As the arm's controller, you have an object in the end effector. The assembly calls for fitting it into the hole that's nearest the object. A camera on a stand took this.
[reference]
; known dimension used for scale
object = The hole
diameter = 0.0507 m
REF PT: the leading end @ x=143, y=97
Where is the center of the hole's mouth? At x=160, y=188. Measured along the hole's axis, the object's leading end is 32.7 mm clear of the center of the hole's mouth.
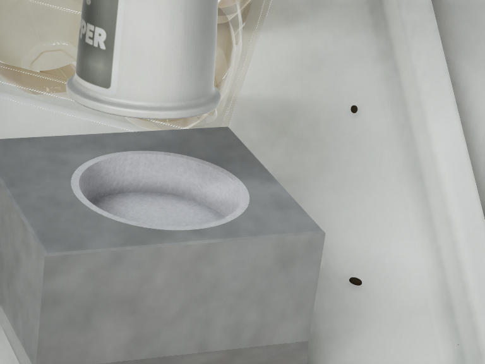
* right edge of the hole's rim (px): x=241, y=197
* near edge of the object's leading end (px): x=139, y=120
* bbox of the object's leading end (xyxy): [66, 75, 220, 121]
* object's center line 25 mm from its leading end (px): x=149, y=15
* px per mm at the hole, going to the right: 3.2
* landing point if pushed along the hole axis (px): x=133, y=195
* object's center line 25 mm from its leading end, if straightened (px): x=151, y=18
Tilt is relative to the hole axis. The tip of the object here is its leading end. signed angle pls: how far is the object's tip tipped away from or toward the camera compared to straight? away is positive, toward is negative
-6°
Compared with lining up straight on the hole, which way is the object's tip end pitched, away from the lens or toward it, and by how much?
Toward the lens, 6°
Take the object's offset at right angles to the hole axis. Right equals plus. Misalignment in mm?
-8.2 mm
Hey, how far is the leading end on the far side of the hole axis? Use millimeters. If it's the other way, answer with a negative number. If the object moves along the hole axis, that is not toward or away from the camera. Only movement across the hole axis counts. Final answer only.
-6.9
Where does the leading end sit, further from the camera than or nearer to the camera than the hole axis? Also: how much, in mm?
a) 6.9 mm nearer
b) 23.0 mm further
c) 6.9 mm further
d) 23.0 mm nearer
a
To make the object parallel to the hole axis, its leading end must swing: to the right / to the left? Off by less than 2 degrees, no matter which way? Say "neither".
neither
